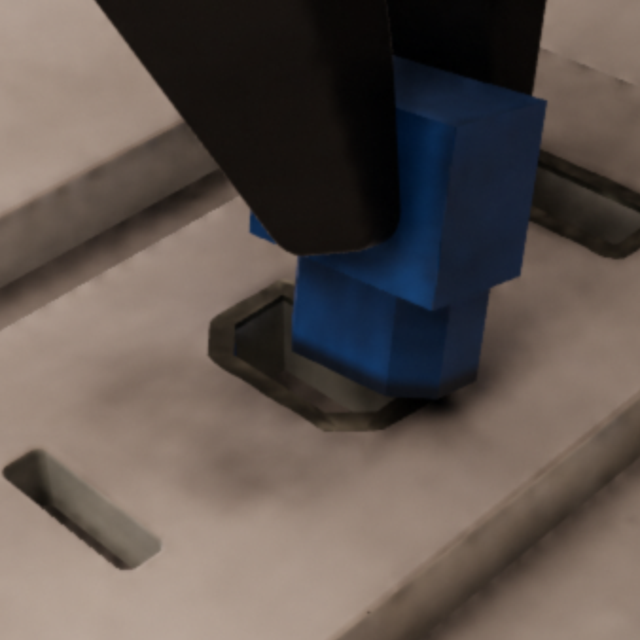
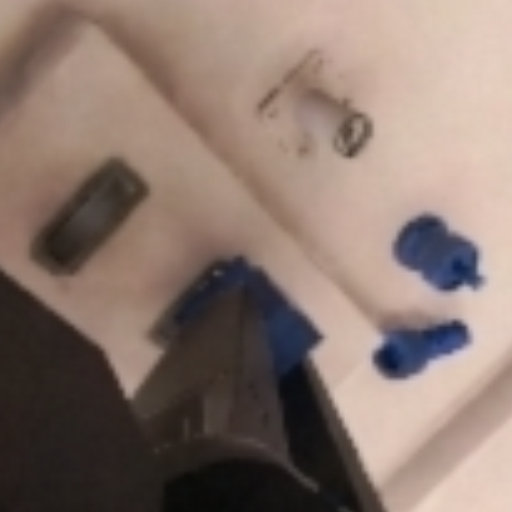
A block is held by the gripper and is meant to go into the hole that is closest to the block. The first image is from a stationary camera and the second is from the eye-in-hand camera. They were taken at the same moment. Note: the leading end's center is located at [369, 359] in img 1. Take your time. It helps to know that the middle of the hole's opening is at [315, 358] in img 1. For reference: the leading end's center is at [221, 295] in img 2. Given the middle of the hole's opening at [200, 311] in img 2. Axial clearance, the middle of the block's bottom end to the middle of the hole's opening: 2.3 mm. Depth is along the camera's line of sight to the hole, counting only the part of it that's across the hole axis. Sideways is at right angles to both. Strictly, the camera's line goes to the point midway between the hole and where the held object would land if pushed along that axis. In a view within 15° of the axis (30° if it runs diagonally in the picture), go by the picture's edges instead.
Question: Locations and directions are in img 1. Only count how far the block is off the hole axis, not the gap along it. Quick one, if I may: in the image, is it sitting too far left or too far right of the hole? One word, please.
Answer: right
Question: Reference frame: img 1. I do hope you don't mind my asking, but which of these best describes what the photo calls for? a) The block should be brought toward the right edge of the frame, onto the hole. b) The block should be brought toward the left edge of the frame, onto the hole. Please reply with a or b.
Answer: b
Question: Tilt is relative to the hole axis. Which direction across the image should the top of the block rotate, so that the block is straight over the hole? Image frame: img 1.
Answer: Left
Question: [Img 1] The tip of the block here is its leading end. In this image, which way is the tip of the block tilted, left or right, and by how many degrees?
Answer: Left, 5 degrees
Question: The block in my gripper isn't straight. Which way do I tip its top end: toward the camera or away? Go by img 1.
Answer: Toward the camera.
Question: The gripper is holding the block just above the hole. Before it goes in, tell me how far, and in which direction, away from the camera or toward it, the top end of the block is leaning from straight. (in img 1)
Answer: 13 degrees, away from the camera
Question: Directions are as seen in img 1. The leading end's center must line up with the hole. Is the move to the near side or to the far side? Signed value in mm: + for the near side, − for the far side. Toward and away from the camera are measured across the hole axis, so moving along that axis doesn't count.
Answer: -3.0
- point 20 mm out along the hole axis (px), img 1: [313, 174]
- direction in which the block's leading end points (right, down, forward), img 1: [-0.05, 0.87, 0.49]
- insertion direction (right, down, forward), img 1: [0.05, 0.74, 0.67]
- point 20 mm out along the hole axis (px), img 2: [250, 365]
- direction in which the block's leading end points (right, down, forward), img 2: [-0.23, -0.49, 0.84]
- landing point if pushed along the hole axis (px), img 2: [216, 289]
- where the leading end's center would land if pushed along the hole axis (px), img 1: [369, 379]
